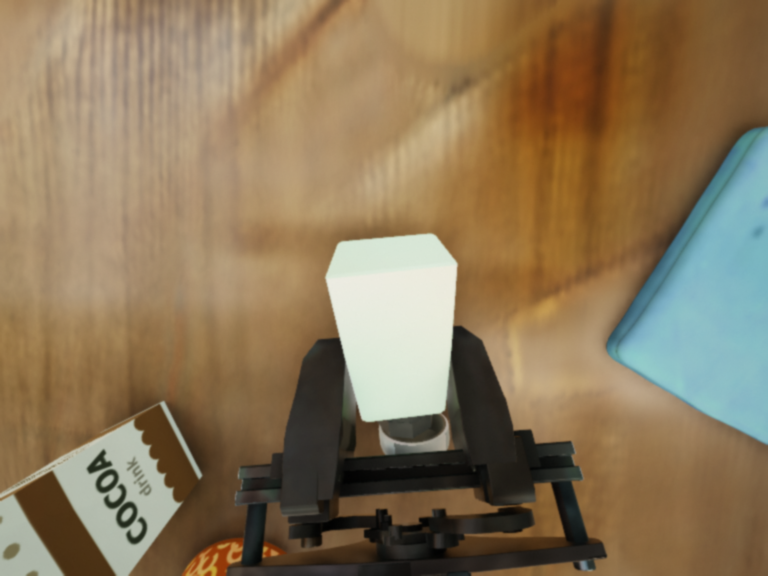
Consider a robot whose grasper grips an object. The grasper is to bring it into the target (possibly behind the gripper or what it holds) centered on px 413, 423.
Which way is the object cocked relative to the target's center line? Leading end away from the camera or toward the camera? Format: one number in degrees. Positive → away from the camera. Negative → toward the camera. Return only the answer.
+15
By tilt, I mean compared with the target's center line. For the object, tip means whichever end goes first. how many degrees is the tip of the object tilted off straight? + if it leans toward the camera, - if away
-15°
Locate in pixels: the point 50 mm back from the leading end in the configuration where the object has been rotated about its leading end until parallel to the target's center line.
(395, 291)
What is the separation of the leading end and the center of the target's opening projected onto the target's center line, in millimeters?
3.4 mm
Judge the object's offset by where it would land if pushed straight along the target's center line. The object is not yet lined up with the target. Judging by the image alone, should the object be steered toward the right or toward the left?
Toward the right
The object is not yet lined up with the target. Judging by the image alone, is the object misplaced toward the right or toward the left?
Toward the left
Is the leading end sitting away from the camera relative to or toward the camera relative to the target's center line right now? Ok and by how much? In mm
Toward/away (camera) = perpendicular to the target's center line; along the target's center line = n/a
Toward, 0.4 mm
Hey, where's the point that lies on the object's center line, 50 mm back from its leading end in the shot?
(396, 302)
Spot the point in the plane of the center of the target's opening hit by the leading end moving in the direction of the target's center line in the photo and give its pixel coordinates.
(405, 424)
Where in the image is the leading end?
(405, 416)
